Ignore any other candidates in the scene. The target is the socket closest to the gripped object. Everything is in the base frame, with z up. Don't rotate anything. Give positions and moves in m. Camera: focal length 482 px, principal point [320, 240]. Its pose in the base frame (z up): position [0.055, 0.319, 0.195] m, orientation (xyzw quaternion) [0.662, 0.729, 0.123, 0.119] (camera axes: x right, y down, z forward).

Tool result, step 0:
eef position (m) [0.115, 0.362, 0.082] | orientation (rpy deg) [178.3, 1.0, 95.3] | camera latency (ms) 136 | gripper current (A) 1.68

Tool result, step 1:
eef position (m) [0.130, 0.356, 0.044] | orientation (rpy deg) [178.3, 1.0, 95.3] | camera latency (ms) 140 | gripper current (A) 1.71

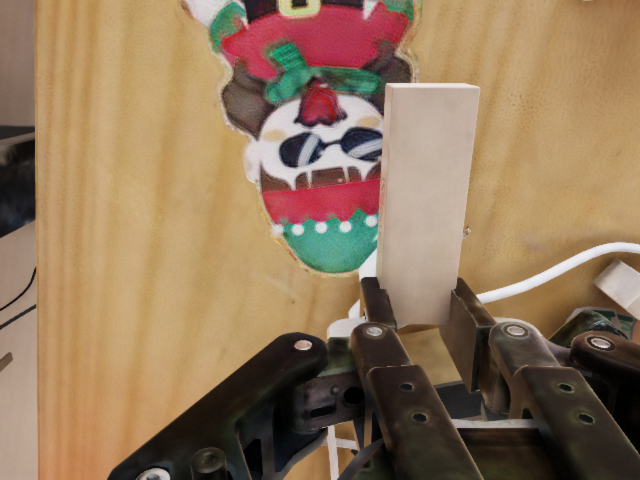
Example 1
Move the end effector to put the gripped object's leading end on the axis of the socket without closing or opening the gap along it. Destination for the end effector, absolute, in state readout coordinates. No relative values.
[0.125, 0.370, 0.047]
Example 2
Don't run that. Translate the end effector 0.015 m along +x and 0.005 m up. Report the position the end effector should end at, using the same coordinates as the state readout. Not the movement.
[0.145, 0.356, 0.049]
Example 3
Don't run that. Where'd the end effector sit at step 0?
[0.115, 0.362, 0.082]
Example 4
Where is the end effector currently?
[0.130, 0.356, 0.044]
